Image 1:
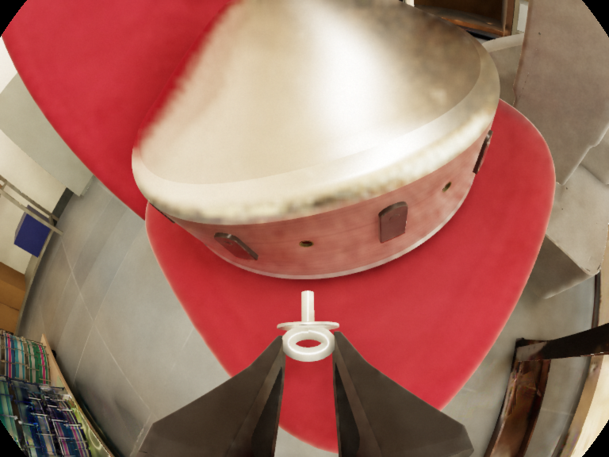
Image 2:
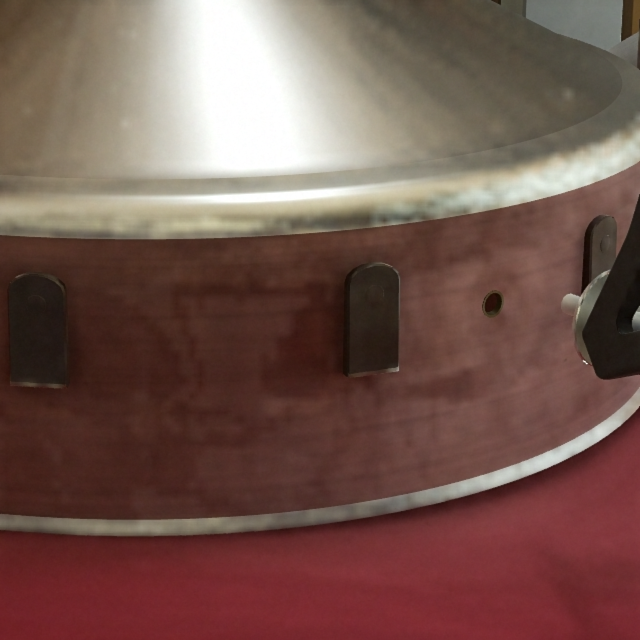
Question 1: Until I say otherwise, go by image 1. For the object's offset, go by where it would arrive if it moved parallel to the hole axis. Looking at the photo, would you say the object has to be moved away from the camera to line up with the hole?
Yes
